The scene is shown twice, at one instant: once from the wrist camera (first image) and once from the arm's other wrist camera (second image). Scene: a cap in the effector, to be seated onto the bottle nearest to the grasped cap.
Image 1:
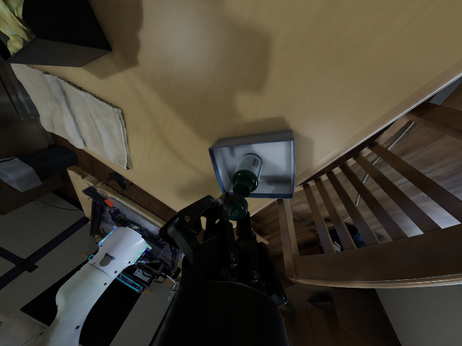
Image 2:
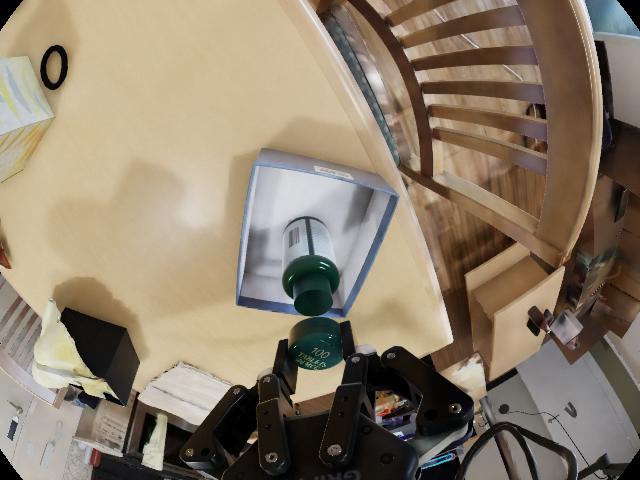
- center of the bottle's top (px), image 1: [241, 191]
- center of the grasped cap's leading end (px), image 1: [235, 203]
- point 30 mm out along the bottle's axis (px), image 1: [236, 203]
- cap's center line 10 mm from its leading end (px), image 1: [234, 208]
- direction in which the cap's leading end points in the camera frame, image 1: [0.22, -0.51, 0.83]
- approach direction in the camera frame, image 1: [0.29, -0.54, 0.79]
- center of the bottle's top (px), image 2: [313, 303]
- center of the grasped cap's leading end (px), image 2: [316, 335]
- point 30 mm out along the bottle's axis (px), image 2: [317, 333]
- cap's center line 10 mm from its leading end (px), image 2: [317, 346]
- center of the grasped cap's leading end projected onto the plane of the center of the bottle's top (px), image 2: [312, 305]
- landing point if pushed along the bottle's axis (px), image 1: [240, 191]

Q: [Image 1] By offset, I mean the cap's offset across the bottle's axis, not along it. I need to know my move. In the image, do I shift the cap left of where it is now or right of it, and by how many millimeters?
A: Right of it, 2 mm

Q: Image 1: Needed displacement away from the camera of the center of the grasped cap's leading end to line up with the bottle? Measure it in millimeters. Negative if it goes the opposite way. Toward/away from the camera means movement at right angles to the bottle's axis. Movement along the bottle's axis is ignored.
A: -1

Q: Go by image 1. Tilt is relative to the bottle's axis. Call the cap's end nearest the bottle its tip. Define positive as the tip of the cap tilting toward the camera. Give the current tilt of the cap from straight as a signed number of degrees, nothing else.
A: -4.1

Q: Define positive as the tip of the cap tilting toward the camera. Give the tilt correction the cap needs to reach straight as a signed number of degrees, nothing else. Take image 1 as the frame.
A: 4.1

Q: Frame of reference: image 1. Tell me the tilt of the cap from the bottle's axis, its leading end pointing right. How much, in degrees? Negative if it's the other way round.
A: -3.5

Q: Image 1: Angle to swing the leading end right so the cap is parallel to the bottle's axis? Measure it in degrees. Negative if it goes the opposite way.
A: 3.5
